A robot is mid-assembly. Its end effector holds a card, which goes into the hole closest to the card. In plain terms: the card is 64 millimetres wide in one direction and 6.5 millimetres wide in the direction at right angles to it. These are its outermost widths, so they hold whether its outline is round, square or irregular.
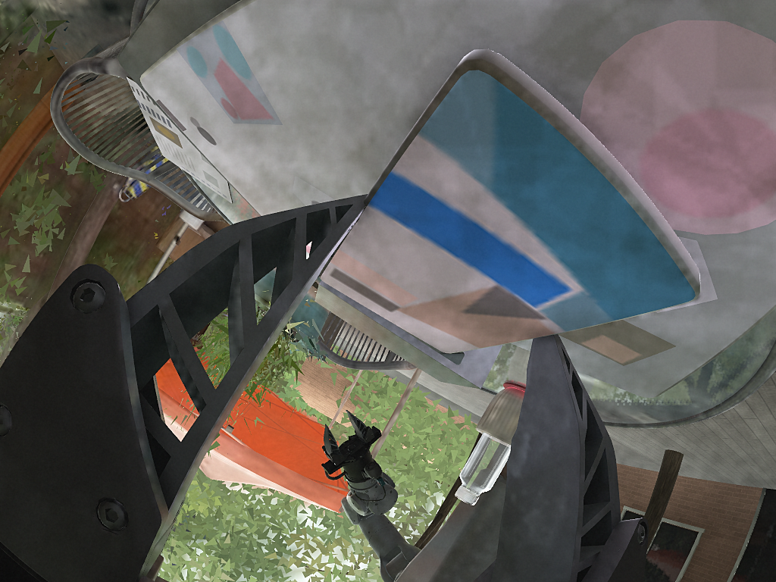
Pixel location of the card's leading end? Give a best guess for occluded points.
(387, 312)
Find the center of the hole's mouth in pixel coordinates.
(409, 325)
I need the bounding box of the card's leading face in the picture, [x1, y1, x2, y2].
[317, 266, 449, 354]
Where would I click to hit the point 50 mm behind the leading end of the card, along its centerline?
(451, 279)
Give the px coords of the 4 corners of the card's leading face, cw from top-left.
(325, 266), (449, 341), (444, 354), (317, 279)
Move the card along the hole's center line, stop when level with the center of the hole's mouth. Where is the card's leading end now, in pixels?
(377, 317)
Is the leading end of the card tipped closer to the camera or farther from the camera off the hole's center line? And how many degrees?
Closer, 8°
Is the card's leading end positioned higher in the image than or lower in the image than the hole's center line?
Higher
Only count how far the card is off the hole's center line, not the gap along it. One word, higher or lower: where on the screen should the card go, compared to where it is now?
lower
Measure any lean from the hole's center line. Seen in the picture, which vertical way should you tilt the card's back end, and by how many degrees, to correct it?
Down, 2°
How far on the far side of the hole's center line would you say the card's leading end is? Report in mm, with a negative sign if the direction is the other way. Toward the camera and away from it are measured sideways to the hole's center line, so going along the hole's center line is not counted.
-13
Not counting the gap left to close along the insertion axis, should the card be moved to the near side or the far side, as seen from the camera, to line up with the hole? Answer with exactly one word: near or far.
far
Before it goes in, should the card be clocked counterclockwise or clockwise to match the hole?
clockwise
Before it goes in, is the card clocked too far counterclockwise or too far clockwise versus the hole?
counterclockwise
